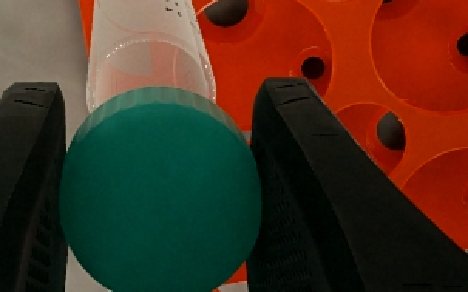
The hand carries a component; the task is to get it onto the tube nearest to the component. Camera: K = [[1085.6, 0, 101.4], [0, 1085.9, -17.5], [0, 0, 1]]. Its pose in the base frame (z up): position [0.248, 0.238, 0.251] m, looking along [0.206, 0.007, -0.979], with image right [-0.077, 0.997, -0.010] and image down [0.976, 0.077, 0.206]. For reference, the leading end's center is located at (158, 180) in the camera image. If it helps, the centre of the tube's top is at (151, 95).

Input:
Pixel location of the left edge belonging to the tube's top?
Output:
(85, 102)
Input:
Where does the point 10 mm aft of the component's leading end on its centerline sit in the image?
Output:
(160, 204)
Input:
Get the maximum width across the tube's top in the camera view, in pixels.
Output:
131
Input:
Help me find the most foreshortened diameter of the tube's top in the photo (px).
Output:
125
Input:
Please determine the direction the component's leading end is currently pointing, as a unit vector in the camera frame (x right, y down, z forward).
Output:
[0.03, -0.06, 1.00]
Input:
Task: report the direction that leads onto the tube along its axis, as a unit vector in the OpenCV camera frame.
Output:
[0.01, -0.21, 0.98]
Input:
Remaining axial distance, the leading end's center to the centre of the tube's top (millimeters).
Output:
19.4 mm
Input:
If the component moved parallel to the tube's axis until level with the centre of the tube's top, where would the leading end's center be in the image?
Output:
(152, 123)
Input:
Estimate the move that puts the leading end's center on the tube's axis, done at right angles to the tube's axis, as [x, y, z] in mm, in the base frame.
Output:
[-3.7, -0.5, 0.0]
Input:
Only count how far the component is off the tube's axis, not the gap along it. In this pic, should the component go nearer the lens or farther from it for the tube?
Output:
Nearer
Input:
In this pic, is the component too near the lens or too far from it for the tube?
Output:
Too far
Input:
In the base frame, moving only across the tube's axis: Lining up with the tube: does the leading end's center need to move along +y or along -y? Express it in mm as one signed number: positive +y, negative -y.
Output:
-0.5
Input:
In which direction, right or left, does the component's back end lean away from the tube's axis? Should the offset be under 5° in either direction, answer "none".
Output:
none
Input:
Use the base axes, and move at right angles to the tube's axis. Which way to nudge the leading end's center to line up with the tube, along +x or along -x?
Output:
-x
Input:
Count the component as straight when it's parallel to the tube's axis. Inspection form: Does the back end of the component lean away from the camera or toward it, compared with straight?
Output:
The back end leans 9° toward the camera.
